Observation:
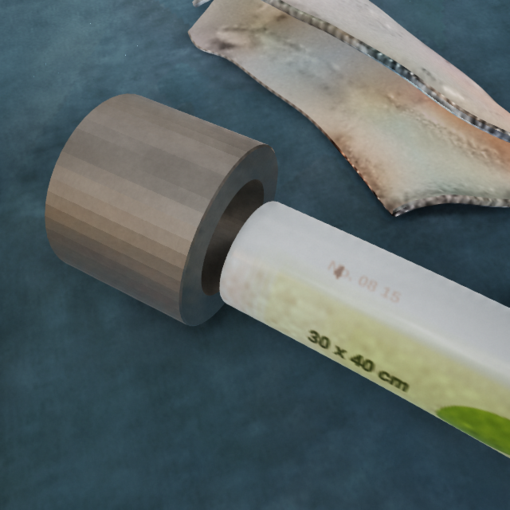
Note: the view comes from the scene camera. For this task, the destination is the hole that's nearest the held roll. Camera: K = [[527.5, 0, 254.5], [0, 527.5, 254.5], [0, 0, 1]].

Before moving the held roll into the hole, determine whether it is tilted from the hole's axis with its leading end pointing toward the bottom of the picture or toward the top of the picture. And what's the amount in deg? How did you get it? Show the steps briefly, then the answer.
Leading end at (248, 250)
50 mm back along its center line: (383, 319)
If it were straight, that would be at (386, 313)
The difference has a component of 6.9 px toward the bottom of the picture
At about 3.18 px/mm, that's 6.9 / 3.18 = 2.2 mm
Its back end leans asin(2.2 / 50) = 3° that way, so its leading end points toward the top of the picture
So: 3 degrees up
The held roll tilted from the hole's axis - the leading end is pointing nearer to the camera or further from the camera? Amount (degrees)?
2 degrees further
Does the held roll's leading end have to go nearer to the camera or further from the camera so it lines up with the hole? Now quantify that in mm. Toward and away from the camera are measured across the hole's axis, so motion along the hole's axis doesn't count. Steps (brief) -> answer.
Leading end at (248, 250), hole at (234, 238)
Gap along the axis ≈ 6.4 mm
Pushed straight in, it lands at (231, 243)
Its miss has a component of 0.4 px nearer to the camera
Scale that way ≈ 0.89 px/mm
Offset = 0.4 / 0.89 = 0.4 mm
So: 0.4 mm further
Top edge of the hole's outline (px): (260, 180)
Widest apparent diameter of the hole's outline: 126 px
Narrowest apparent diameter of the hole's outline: 39 px
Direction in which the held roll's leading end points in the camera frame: [-0.85, -0.43, 0.30]
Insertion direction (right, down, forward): [-0.88, -0.40, 0.26]
